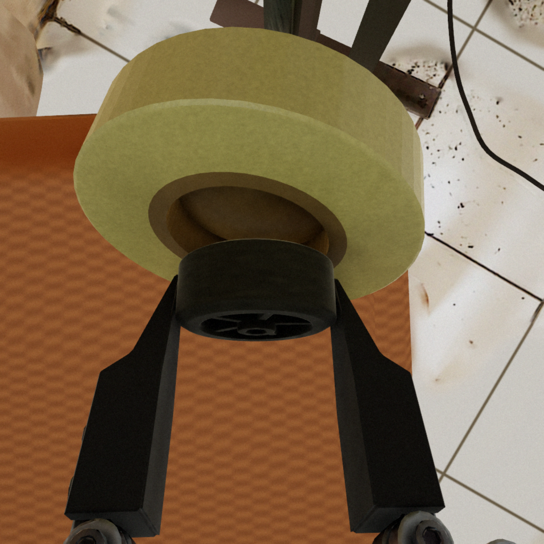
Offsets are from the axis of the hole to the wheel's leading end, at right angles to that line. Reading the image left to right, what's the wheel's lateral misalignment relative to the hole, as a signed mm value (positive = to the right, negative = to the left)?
+3.7 mm
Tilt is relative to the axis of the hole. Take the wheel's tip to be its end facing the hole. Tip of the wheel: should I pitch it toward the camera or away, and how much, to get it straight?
Away, 6°
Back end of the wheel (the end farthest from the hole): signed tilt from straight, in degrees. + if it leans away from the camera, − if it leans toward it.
6°
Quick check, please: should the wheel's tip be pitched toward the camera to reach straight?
No
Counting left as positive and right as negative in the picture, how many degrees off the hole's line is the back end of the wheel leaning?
-10°
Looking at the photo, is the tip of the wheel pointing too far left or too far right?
It's pointing too far left.
